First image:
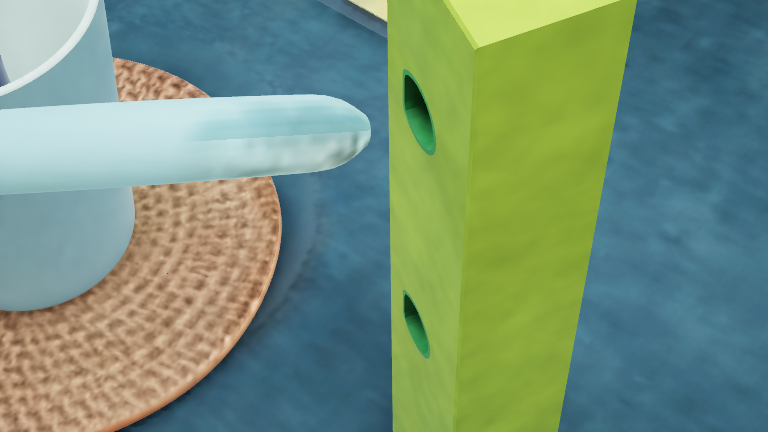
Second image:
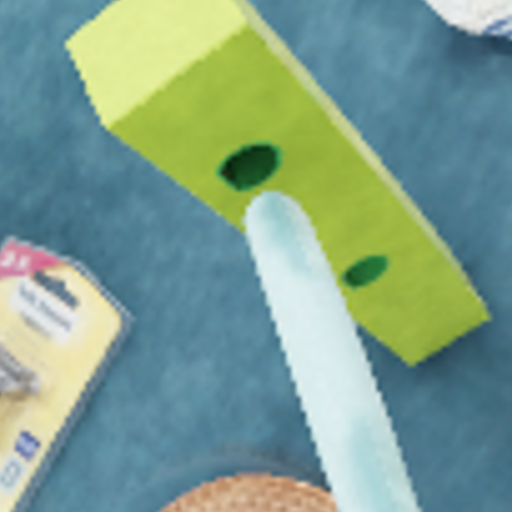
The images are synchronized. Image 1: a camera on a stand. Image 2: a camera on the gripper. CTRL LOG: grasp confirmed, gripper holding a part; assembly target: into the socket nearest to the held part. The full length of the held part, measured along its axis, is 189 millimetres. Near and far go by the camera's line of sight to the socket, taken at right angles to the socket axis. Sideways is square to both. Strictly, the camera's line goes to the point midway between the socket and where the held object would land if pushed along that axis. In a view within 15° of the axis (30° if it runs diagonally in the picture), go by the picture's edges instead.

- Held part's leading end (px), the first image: [362, 130]
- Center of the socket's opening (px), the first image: [417, 112]
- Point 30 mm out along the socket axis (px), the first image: [271, 162]
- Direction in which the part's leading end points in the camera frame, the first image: [0.85, -0.08, 0.52]
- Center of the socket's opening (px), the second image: [249, 167]
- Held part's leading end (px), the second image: [267, 203]
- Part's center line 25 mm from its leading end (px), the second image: [291, 267]
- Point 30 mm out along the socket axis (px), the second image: [301, 264]
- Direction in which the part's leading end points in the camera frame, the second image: [-0.14, -0.68, 0.72]
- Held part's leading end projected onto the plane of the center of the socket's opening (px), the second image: [248, 168]
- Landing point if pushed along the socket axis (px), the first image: [416, 111]
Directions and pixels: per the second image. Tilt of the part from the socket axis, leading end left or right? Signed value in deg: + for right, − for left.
+4
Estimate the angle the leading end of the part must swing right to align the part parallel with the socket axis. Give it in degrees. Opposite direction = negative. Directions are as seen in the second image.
-4
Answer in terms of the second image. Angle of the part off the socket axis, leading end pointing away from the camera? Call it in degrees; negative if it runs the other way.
+22
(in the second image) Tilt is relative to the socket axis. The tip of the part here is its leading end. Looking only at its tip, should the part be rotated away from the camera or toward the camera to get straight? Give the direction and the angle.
Toward the camera, 22°
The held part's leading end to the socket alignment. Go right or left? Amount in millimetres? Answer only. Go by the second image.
0.3 mm right
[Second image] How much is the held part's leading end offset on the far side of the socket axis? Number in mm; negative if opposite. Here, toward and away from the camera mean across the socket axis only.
+0.3
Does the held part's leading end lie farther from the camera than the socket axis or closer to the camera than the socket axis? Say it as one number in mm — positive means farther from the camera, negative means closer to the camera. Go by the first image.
+0.4
